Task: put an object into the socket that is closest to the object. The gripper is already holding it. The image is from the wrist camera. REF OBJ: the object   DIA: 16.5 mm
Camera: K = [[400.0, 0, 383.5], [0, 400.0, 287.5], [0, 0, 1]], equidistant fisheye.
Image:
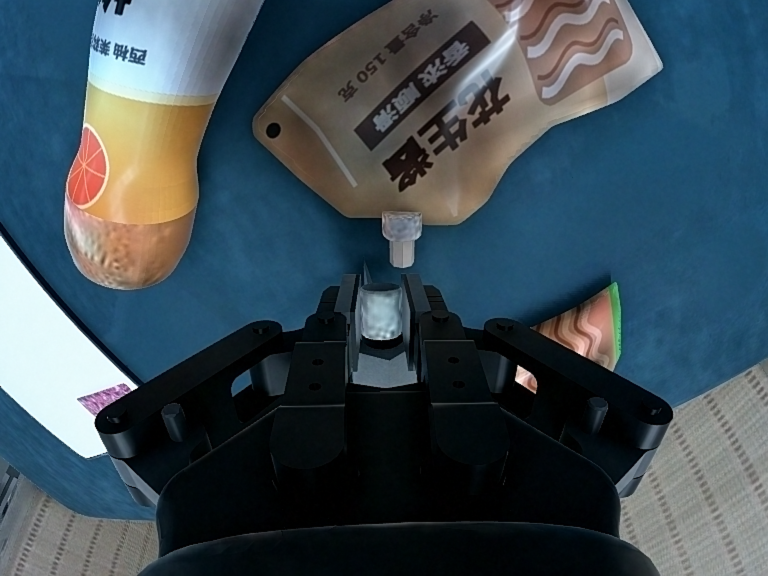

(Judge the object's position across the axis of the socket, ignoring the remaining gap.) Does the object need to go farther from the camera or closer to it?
Farther from the camera, by 5.9 mm.

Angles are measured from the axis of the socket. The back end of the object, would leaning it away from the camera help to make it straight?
No
